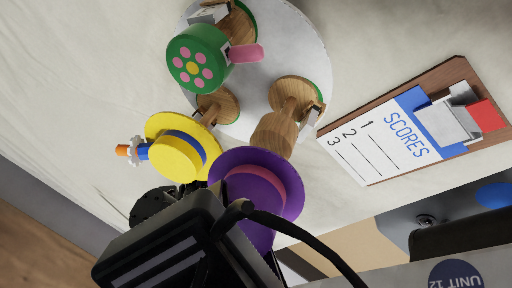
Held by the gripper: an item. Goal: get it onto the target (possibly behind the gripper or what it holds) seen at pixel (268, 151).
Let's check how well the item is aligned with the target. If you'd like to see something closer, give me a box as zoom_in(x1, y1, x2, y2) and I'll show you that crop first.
zoom_in(170, 108, 350, 288)
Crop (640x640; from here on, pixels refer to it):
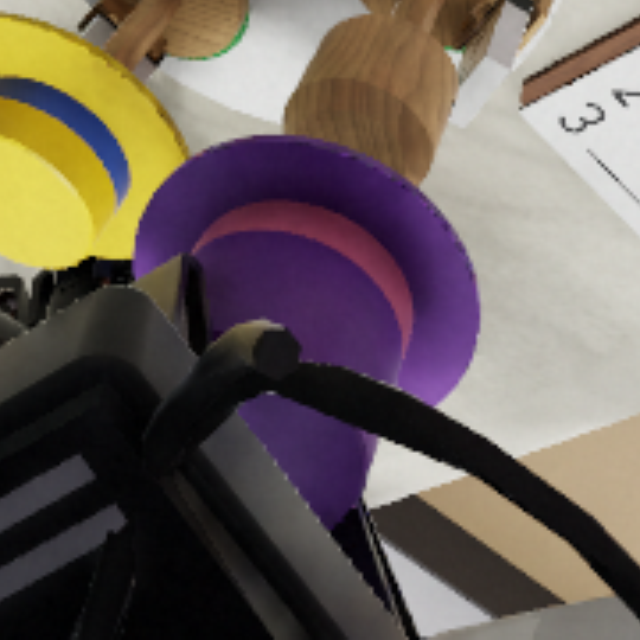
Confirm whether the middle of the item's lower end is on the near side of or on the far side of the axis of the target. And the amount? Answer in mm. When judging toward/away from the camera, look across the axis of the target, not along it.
far side, 3.5 mm
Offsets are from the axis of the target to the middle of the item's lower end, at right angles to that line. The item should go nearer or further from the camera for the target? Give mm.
Nearer, 3.5 mm.
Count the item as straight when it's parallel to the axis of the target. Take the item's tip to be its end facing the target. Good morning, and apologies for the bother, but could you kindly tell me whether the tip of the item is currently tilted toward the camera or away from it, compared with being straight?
Away
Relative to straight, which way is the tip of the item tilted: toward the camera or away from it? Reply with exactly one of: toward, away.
away
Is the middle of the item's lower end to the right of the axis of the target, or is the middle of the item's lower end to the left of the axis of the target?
right
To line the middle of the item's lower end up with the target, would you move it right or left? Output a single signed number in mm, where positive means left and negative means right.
+3.2
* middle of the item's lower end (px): [302, 291]
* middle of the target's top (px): [349, 154]
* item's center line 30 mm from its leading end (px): [259, 384]
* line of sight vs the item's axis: 39.9°
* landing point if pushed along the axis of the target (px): [357, 169]
